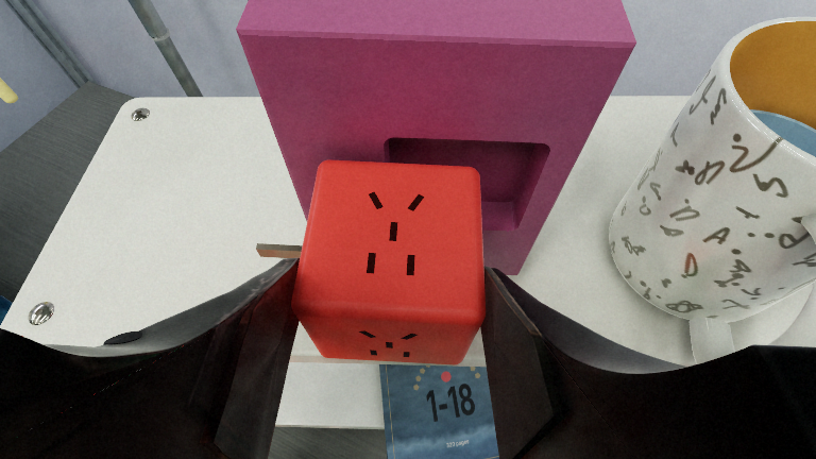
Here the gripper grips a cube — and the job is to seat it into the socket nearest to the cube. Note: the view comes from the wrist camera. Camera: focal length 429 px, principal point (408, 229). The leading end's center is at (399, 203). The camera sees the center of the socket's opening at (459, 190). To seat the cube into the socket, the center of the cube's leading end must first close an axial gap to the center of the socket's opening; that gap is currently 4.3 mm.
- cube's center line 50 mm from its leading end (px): (391, 315)
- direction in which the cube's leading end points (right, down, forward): [0.05, -0.86, 0.50]
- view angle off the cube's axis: 56°
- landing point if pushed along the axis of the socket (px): (400, 195)
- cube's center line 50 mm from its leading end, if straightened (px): (391, 314)

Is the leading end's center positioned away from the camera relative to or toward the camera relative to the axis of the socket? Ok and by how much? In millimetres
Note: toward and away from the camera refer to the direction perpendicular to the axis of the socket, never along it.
away, 4 mm

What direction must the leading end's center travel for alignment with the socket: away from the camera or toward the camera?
toward

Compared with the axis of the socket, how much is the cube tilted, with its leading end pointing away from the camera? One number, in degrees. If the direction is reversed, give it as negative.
-1

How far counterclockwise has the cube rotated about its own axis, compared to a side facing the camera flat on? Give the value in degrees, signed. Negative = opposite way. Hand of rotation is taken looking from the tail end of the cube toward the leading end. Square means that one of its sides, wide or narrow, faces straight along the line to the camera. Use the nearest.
2
